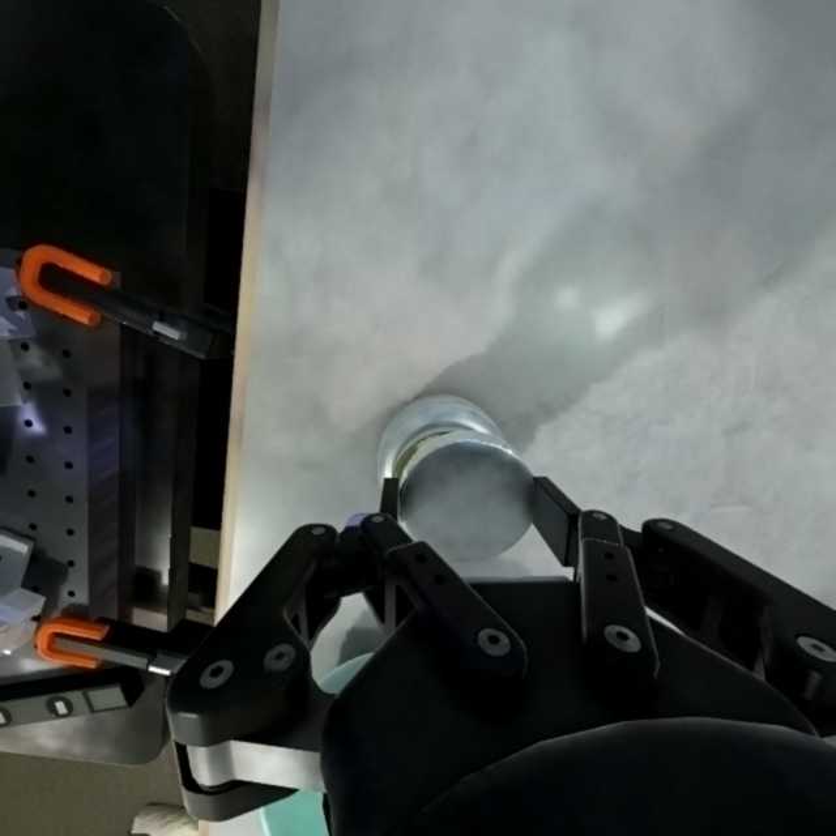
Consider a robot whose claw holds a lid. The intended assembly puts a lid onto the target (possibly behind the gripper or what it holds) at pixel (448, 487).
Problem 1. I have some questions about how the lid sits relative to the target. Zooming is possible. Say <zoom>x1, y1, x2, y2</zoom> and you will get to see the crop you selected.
<zoom>350, 330, 590, 570</zoom>
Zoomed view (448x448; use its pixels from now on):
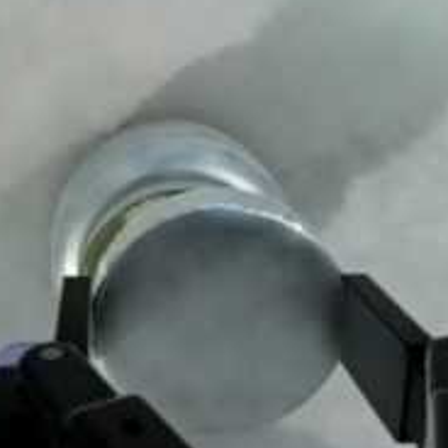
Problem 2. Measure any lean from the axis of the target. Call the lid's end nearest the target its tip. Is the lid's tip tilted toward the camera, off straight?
Yes.
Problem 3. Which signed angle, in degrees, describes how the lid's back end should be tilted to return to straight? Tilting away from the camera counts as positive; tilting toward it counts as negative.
-5°
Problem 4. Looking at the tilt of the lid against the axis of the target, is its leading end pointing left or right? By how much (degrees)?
2 degrees right
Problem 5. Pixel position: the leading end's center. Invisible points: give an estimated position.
x=213, y=302
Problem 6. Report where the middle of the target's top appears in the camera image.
x=184, y=293
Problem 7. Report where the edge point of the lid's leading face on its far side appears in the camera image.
x=244, y=400
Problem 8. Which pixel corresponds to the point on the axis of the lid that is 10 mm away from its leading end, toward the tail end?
x=219, y=322
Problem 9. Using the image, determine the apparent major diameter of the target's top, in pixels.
212
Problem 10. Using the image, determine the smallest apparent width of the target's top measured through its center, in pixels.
197
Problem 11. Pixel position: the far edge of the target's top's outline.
x=213, y=386
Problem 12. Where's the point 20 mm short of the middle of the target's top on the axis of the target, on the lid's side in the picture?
x=192, y=326
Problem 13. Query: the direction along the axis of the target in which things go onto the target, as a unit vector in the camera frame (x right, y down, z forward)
[-0.02, -0.20, 0.98]
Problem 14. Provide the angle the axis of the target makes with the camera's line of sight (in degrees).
24
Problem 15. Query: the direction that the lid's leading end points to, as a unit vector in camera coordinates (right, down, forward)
[-0.02, -0.30, 0.95]
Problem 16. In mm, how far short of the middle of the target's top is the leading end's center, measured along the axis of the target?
9.7 mm
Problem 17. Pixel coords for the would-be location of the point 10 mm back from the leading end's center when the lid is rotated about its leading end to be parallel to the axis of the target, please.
x=219, y=319
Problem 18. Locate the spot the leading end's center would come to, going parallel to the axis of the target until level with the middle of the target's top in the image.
x=208, y=287
